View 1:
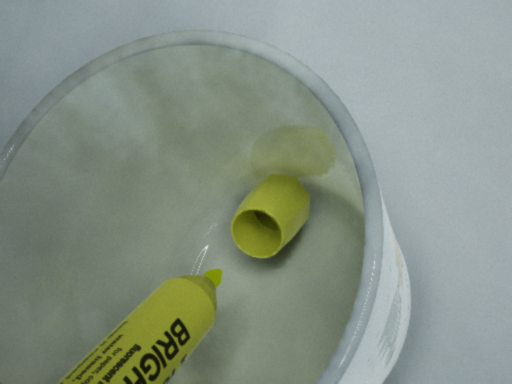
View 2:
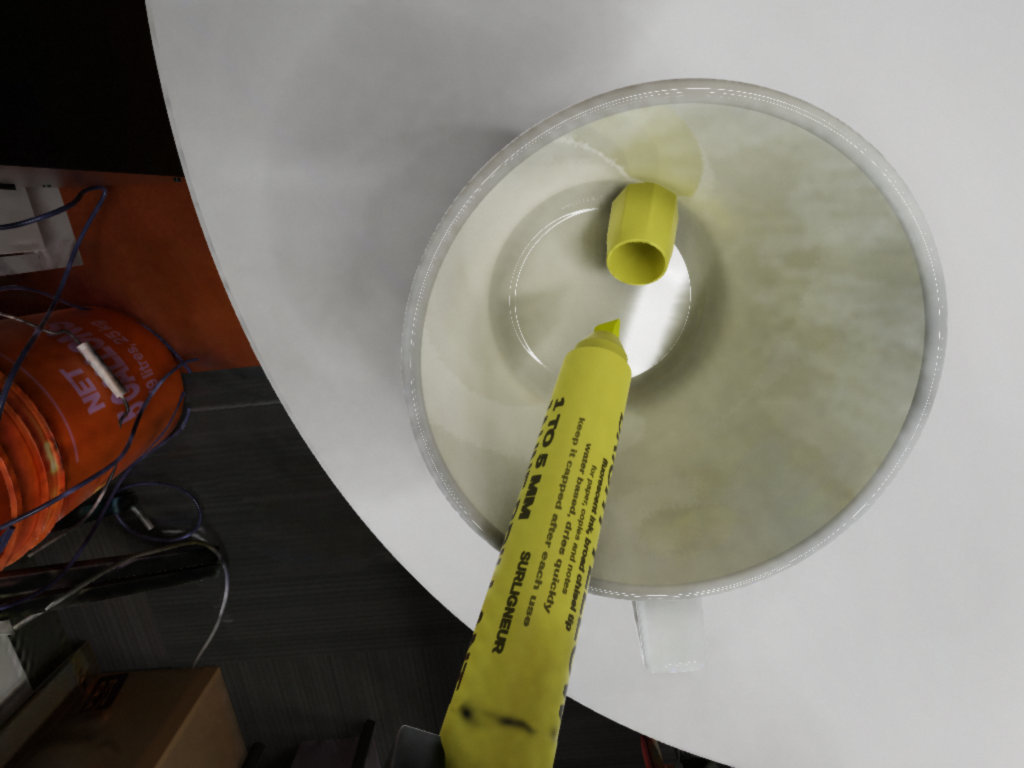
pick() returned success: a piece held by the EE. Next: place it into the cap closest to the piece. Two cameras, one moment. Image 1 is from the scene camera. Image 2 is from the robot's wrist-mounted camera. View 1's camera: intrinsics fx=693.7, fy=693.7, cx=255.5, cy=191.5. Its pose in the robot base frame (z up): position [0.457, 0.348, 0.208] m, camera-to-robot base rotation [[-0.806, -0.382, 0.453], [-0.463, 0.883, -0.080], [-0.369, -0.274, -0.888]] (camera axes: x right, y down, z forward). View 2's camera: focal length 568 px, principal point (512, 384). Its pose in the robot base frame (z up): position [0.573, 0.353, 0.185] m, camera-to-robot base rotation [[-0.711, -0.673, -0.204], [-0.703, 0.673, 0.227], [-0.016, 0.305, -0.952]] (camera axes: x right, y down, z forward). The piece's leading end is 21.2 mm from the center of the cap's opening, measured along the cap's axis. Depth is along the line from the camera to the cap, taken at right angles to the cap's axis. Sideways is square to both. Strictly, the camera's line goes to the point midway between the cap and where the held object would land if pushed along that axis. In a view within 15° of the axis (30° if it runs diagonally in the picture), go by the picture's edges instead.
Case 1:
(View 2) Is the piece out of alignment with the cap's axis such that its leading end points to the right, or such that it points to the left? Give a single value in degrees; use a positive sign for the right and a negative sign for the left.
3.4
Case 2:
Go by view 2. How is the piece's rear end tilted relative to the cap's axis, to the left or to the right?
Left
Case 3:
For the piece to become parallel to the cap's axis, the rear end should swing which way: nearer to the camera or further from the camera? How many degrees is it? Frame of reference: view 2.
1.0 degrees further
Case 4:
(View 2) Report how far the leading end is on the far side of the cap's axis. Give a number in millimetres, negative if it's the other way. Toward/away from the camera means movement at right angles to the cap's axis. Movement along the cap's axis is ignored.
0
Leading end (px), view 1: (216, 273)
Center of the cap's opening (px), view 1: (256, 233)
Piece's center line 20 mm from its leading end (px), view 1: (178, 315)
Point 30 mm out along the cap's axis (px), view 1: (214, 287)
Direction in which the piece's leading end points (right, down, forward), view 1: [0.40, -0.39, 0.83]
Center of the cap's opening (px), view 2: (636, 263)
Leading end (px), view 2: (612, 320)
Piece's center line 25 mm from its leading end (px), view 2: (590, 401)
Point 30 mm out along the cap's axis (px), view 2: (623, 350)
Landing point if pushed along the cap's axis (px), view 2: (622, 261)
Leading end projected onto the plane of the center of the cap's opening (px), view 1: (245, 236)
